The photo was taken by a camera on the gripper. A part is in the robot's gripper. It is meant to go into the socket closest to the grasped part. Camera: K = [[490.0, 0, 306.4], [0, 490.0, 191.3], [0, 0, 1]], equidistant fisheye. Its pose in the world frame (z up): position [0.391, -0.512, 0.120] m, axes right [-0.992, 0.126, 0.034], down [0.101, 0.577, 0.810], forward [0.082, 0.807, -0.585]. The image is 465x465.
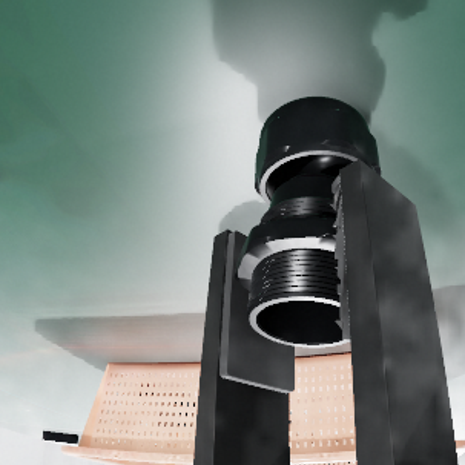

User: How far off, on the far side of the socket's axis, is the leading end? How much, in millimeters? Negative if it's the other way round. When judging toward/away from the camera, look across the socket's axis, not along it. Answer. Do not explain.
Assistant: 0

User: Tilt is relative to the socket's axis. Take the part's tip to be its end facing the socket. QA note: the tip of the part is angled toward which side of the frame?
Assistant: Right

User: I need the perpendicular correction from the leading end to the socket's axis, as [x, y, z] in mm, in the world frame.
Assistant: [-0.9, 0.3, 0.0]

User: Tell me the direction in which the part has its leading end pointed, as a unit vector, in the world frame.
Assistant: [-0.08, 0.10, -0.99]

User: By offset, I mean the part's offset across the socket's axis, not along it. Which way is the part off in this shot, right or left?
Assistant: It's off to the left.

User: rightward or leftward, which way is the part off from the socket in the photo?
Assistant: leftward

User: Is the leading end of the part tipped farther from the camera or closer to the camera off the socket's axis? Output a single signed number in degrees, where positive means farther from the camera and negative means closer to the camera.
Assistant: 6

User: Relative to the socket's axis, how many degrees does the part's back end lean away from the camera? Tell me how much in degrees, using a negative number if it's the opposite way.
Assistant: -6
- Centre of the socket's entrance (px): (317, 188)
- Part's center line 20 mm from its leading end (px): (312, 246)
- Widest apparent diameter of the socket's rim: 103 px
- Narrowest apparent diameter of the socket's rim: 61 px
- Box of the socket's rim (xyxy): [266, 155, 369, 216]
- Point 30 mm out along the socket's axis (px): (322, 272)
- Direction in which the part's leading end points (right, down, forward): [0.06, -0.75, 0.66]
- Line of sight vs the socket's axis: 54°
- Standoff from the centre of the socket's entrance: 2 mm
